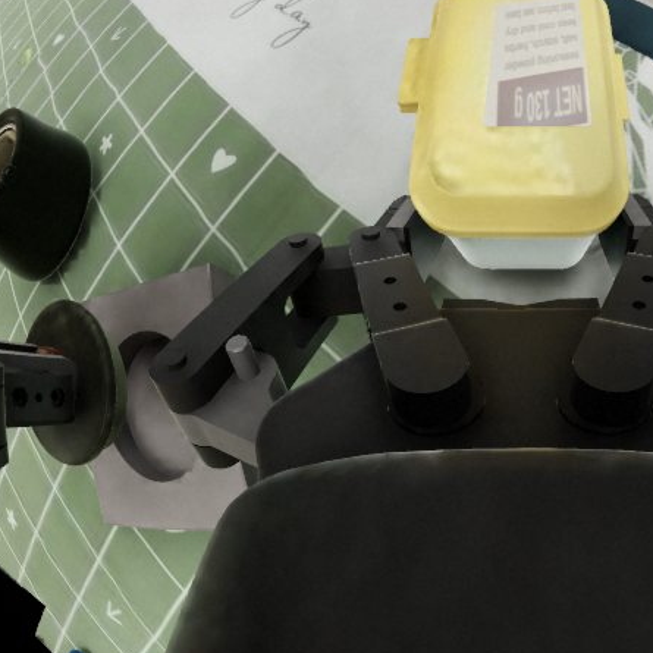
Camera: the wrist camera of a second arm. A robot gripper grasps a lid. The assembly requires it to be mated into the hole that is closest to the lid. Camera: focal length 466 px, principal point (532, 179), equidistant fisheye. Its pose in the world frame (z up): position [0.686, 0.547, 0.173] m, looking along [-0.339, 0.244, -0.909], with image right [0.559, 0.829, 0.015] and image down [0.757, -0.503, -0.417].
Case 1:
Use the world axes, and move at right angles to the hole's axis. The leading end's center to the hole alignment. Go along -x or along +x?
+x
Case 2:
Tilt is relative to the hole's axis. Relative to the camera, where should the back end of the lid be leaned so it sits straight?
Away from the camera
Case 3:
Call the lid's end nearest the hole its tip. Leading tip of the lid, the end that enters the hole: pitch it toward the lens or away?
Toward the lens
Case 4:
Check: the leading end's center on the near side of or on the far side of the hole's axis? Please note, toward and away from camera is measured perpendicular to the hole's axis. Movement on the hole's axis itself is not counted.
Far side
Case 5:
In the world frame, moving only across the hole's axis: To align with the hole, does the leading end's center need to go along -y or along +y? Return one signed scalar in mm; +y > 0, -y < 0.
5.4
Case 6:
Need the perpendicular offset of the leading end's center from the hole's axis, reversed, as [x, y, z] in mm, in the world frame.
[8.6, 5.4, 0.0]
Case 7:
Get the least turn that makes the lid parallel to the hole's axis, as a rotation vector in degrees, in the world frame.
[2, -1, 0]
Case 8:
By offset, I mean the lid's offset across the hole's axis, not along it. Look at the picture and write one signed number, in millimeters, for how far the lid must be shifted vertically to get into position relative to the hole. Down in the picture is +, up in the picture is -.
+5.8 mm
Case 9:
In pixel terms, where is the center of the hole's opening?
(148, 406)
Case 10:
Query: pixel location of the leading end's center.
(86, 385)
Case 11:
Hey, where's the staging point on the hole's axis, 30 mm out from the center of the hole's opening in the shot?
(95, 402)
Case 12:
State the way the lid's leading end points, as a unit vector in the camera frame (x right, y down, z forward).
[-0.06, 0.43, 0.90]
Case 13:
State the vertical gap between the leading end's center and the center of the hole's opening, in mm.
27.9 mm
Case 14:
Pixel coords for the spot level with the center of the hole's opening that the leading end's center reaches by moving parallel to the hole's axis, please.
(134, 391)
